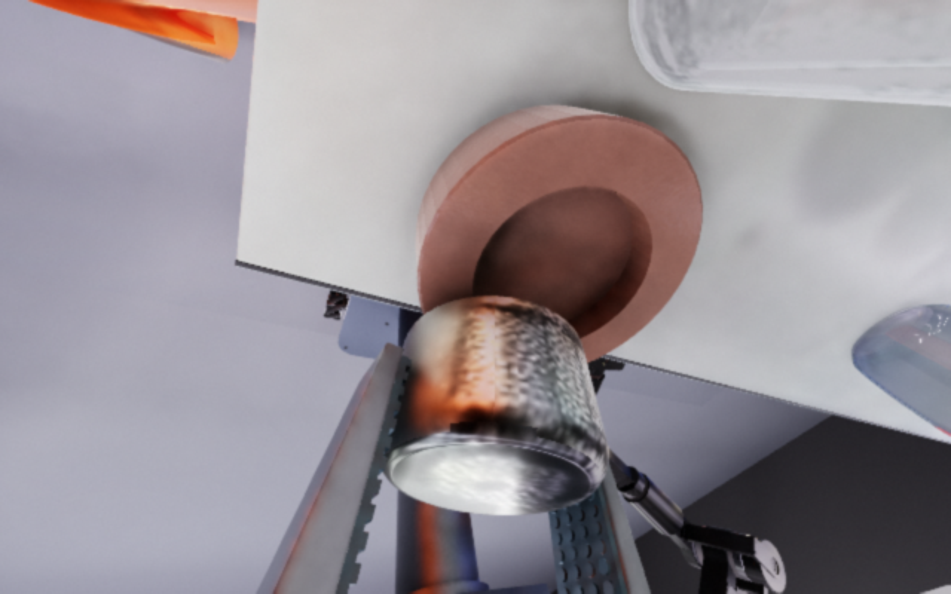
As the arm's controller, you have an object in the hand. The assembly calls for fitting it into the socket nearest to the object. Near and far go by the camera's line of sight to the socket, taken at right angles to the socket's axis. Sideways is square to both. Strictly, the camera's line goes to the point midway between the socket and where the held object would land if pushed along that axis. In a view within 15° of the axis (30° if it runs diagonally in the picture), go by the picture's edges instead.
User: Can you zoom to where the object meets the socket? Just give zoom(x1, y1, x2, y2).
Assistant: zoom(200, 4, 790, 594)
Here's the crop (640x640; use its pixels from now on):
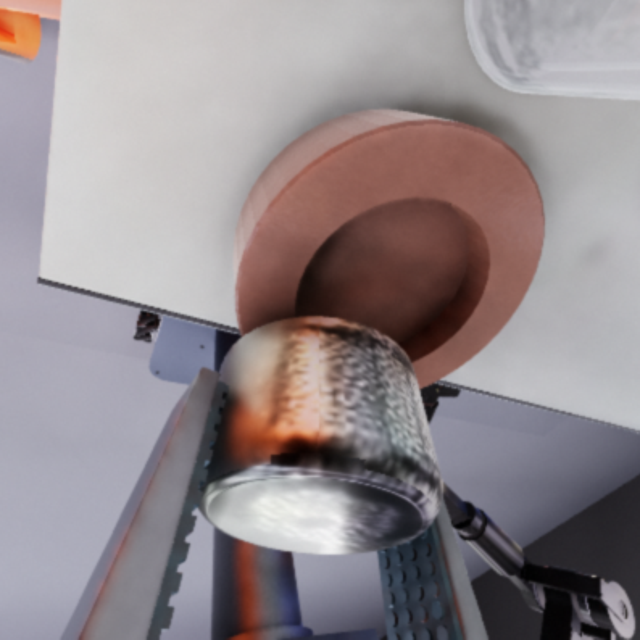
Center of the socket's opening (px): [393, 299]
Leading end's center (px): [316, 386]
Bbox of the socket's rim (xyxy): [295, 197, 489, 372]
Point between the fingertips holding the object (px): [309, 428]
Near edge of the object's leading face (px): [272, 320]
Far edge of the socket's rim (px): [414, 361]
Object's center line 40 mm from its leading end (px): [313, 518]
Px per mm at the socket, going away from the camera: 2.4
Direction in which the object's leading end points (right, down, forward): [0.06, -0.66, 0.75]
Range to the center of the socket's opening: 11.4 cm
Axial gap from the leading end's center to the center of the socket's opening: 9.0 mm
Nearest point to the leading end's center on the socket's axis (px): [405, 315]
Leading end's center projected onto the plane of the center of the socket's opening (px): [310, 368]

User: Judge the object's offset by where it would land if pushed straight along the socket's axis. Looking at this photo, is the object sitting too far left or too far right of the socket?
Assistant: It's sitting too far left.

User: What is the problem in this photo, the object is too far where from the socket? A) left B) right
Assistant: A

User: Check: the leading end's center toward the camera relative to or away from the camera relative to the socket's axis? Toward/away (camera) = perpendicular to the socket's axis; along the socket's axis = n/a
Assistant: Away

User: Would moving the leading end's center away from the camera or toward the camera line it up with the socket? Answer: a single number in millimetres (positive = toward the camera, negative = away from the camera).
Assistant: +12.5

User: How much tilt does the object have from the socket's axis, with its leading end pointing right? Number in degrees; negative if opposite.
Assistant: +15

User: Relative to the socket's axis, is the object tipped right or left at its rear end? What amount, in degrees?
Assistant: Left, 15°
